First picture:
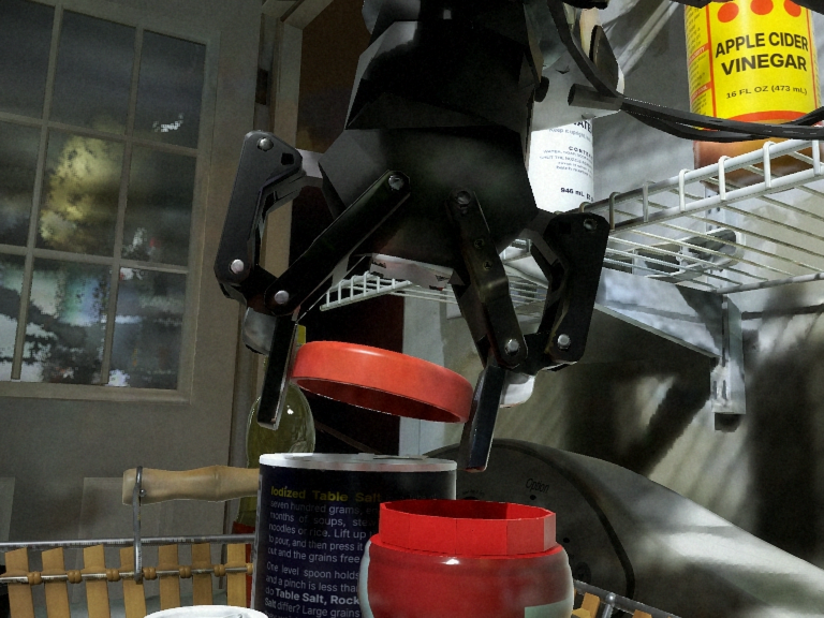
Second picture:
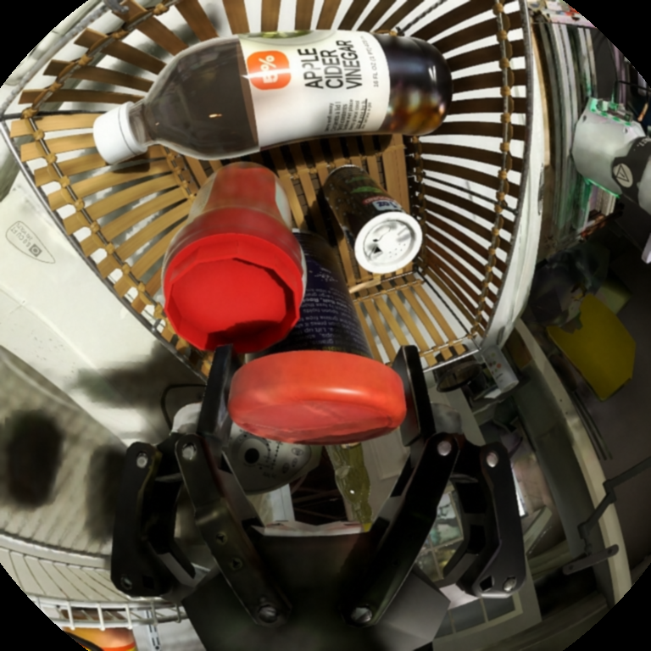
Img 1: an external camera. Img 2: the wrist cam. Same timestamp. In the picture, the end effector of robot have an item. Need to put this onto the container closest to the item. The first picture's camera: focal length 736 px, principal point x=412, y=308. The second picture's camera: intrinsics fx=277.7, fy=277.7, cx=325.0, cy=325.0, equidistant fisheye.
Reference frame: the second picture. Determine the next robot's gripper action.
Tilt the item's rear end 11° right and 5° towards the camera, pivoting on its leading end. Shift the item 31 mm left and 12 mm towards the camera. Then push it straight on.
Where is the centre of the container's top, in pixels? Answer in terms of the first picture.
x=466, y=508
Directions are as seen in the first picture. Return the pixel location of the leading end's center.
x=378, y=402
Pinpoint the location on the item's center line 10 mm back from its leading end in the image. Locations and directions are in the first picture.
x=384, y=375
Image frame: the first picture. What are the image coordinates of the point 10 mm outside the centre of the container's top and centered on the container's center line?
x=466, y=477
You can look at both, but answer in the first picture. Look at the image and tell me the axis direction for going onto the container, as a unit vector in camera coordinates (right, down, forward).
[-0.04, 0.99, -0.16]
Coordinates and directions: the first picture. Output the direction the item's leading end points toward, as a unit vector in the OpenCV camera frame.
[-0.22, 0.94, -0.24]
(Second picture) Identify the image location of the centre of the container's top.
x=231, y=313
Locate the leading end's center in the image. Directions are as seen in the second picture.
x=317, y=394
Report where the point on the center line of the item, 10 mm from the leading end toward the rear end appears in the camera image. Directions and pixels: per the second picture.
x=316, y=418
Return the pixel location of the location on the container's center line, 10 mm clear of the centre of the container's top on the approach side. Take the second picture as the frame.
x=230, y=332
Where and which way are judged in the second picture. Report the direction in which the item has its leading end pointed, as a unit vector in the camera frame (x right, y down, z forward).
[0.01, -0.79, 0.61]
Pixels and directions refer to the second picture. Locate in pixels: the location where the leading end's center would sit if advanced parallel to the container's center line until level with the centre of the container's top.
x=304, y=327
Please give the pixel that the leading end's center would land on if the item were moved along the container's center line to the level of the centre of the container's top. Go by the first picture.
x=373, y=501
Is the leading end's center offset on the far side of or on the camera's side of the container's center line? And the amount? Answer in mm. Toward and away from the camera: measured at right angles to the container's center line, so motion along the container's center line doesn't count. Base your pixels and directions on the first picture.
far side, 11 mm
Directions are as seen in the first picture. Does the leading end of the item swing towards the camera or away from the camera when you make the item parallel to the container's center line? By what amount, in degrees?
away, 5°
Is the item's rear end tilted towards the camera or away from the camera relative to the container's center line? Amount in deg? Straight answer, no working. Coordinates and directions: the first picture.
away, 5°
